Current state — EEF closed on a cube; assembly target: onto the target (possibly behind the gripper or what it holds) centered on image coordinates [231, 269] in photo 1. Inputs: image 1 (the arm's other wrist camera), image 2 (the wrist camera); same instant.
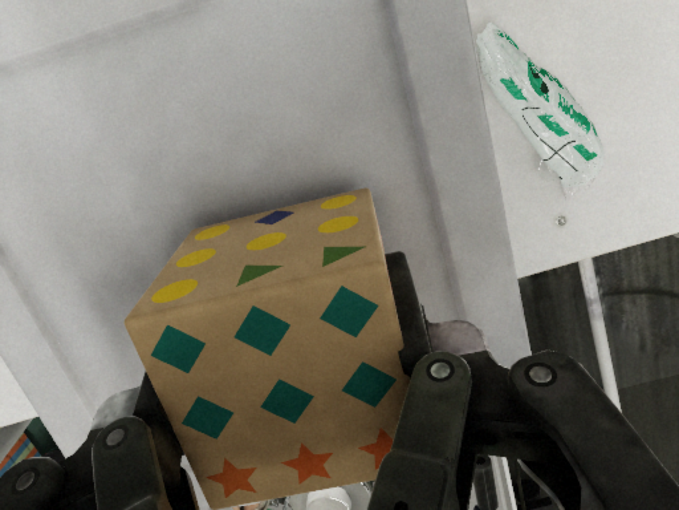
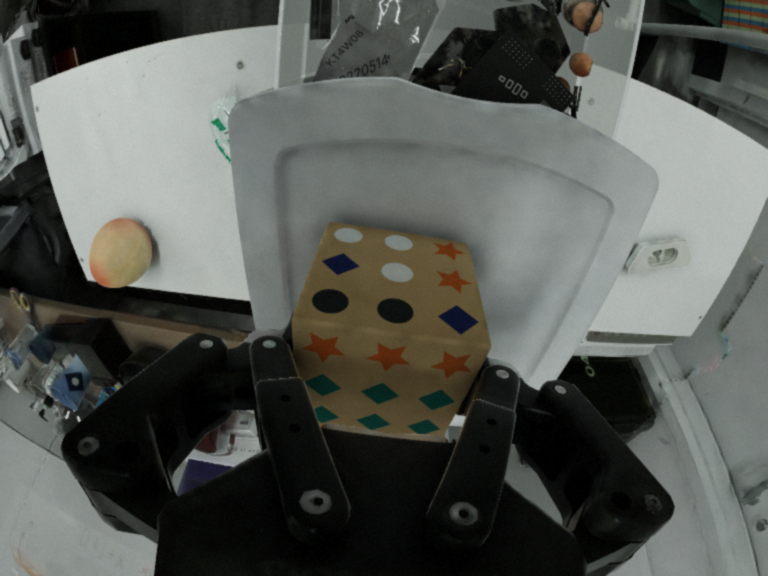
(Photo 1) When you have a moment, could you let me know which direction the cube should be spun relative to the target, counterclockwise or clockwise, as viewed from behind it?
Counterclockwise
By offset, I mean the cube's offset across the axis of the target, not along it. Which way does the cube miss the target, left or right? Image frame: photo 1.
right
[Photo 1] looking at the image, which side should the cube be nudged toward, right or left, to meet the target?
left
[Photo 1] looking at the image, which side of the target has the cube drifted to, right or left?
right
